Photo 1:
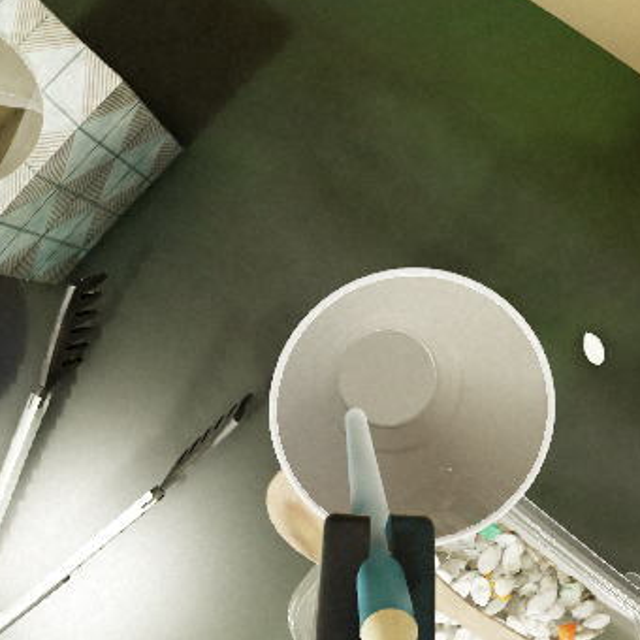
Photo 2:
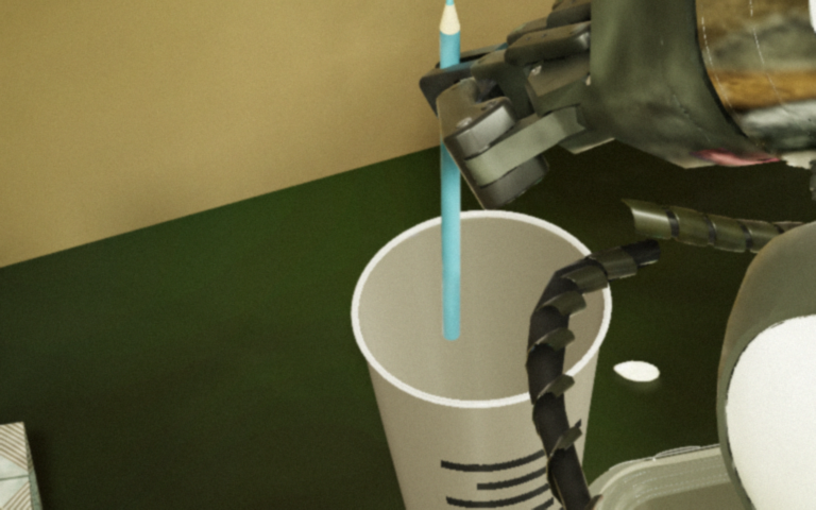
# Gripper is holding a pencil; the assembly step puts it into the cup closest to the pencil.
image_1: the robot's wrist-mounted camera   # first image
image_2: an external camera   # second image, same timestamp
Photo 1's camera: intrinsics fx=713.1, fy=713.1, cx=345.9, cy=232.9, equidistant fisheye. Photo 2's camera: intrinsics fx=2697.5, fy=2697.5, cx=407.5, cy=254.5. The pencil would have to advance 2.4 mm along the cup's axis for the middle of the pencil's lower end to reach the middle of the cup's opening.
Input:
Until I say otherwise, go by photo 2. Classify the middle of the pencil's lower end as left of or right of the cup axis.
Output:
Left
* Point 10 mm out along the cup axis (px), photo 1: [417, 415]

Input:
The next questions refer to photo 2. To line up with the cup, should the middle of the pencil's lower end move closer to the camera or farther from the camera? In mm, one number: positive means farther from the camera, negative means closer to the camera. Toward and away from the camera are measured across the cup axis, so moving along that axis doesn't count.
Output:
16.3

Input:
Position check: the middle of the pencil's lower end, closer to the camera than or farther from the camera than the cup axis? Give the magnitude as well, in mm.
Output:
16.3 mm closer
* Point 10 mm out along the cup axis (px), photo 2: [479, 286]
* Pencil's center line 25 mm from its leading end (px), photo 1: [357, 431]
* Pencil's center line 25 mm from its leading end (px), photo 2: [451, 291]
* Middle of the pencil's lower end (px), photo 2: [451, 334]
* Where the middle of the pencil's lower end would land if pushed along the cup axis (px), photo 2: [451, 339]
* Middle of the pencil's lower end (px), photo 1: [355, 417]

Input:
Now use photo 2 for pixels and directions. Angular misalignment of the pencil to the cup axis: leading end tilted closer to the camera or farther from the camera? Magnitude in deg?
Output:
1° farther
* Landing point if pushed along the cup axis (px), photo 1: [355, 416]
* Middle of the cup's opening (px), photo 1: [414, 411]
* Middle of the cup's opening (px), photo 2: [480, 304]
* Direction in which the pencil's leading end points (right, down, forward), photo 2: [0.01, 0.66, 0.75]
